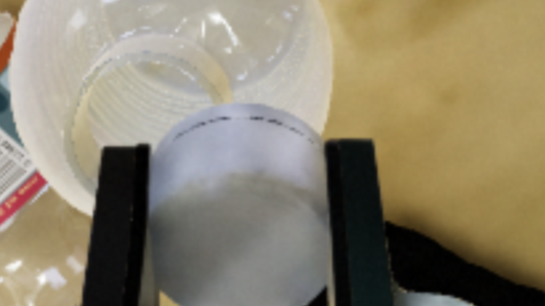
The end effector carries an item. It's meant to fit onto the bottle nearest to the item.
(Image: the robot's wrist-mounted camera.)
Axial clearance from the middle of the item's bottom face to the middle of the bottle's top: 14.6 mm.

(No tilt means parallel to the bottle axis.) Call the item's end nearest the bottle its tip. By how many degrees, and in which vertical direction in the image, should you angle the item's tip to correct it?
22° down
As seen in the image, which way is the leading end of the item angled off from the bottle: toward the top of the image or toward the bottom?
top
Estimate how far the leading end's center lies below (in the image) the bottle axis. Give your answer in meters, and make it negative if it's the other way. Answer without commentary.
0.0028
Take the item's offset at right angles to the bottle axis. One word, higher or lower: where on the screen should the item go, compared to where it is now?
higher
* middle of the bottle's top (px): [145, 134]
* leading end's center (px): [242, 178]
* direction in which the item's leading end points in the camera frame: [0.03, -0.42, 0.91]
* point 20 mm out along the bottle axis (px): [131, 168]
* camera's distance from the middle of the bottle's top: 18.9 cm
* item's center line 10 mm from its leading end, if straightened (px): [241, 199]
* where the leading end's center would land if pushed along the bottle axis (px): [244, 152]
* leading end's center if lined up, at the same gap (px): [135, 158]
